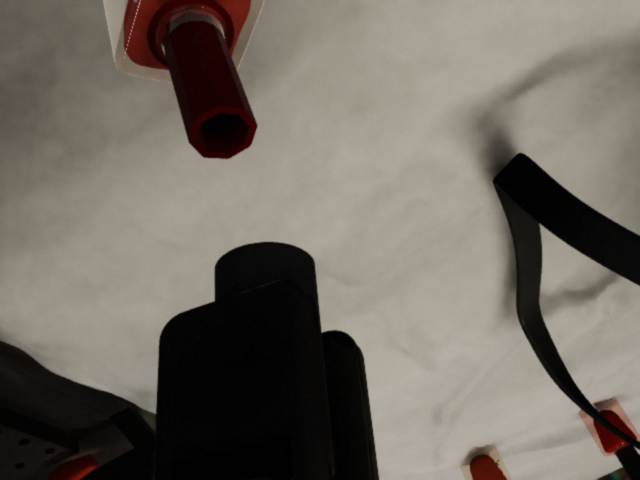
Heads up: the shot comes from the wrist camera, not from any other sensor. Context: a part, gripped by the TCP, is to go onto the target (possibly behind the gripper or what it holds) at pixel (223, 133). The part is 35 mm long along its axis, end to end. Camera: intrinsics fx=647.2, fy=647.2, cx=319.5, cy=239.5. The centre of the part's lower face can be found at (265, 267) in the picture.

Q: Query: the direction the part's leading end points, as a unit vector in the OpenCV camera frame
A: [-0.09, -0.85, 0.53]
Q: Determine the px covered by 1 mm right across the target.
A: 5.5
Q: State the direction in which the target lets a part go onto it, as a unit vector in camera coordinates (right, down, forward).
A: [-0.30, -0.74, 0.60]
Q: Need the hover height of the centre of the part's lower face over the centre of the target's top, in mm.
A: 25.6 mm
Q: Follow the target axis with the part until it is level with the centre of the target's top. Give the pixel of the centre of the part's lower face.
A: (231, 165)
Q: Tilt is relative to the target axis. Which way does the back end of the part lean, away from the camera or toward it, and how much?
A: Away from the camera, 5 degrees.
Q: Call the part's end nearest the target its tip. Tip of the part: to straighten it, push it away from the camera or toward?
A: Away
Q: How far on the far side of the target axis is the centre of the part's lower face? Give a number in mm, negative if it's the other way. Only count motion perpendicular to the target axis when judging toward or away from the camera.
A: 8.3
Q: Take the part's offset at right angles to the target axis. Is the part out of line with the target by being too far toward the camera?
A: No
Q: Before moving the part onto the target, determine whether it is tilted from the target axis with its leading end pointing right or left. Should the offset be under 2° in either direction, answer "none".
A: Right
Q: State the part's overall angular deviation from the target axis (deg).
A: 14°
